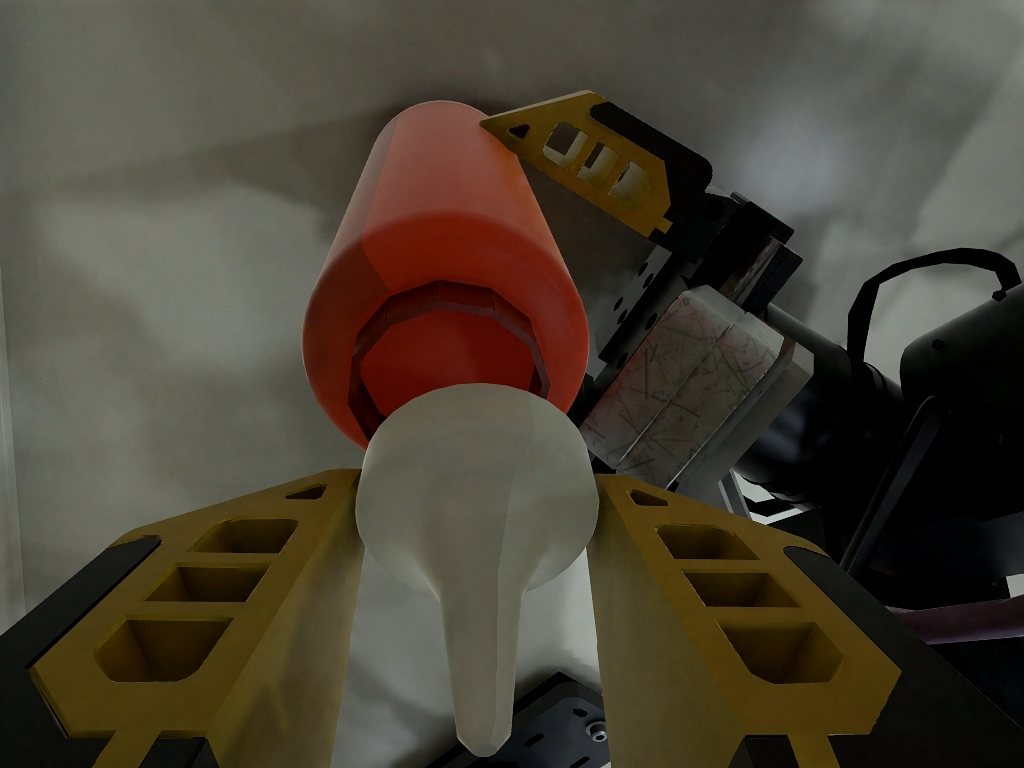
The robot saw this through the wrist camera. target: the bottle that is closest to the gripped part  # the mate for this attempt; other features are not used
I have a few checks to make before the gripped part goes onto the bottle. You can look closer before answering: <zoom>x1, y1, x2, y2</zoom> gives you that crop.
<zoom>120, 138, 750, 768</zoom>
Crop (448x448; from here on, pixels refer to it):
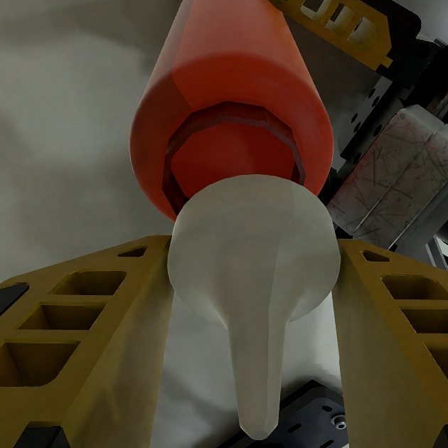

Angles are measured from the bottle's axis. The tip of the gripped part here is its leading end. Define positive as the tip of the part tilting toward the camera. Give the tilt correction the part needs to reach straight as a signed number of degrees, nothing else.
-3

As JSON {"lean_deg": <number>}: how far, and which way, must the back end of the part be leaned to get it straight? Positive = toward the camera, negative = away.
{"lean_deg": 3}

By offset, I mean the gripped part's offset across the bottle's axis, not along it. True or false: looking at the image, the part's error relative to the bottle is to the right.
True

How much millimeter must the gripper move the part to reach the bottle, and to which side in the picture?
4.2 mm to the left

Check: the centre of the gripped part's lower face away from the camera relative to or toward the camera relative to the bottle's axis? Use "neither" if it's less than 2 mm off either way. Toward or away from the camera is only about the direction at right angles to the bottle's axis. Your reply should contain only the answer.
away

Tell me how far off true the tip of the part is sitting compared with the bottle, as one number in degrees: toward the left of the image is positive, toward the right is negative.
-2°
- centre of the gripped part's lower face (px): (254, 238)
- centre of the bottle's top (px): (234, 182)
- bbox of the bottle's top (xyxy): [162, 117, 304, 238]
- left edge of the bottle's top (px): (161, 185)
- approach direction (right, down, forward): [-0.09, -0.51, 0.86]
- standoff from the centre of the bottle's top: 2.8 mm
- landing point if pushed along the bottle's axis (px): (253, 231)
